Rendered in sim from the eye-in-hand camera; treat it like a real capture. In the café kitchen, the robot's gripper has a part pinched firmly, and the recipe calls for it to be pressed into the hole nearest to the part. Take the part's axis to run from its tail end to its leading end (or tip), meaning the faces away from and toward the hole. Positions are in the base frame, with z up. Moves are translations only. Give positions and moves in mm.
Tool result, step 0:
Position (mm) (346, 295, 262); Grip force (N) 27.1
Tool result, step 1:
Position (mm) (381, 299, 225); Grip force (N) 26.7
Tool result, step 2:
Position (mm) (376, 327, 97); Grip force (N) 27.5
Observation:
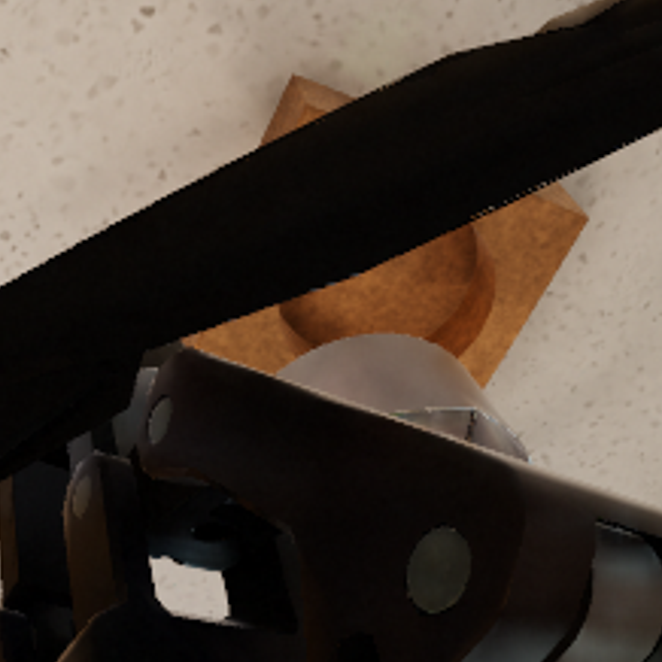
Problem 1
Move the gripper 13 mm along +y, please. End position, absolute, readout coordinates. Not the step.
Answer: (376, 340, 97)

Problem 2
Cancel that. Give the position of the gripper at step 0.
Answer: (346, 295, 262)
